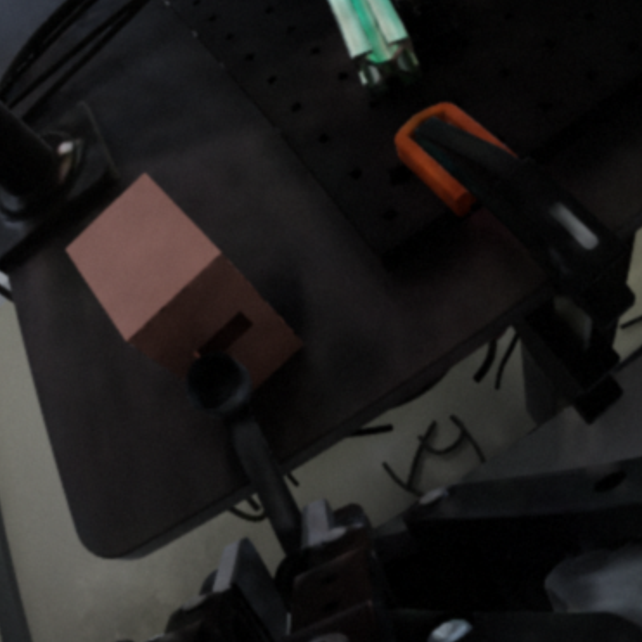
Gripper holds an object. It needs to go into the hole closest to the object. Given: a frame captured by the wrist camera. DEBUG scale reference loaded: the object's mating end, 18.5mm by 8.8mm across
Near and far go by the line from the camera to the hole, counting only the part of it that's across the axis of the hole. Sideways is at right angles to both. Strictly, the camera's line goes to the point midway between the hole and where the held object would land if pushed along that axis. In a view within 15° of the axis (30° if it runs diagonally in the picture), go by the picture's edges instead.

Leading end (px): (206, 360)
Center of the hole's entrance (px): (223, 339)
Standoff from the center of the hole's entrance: 8.0 mm
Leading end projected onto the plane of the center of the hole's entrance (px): (193, 344)
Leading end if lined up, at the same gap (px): (237, 355)

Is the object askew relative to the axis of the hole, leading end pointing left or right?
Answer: Right

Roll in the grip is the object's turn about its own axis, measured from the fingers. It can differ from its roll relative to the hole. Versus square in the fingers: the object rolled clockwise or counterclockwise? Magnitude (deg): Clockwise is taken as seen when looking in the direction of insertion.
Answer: Counterclockwise, 9 deg

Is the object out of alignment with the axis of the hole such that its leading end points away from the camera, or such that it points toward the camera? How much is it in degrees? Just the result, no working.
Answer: Toward, 4 deg

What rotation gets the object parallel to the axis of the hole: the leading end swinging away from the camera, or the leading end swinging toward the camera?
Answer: Away

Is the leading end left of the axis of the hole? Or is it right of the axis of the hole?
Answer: Left

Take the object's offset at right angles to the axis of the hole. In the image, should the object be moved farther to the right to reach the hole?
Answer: Yes

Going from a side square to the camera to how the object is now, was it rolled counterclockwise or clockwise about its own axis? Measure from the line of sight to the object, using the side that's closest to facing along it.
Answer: Counterclockwise

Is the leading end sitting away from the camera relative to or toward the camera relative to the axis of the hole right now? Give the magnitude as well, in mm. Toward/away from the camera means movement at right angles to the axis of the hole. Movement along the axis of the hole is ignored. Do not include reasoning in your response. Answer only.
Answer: Toward, 8.1 mm
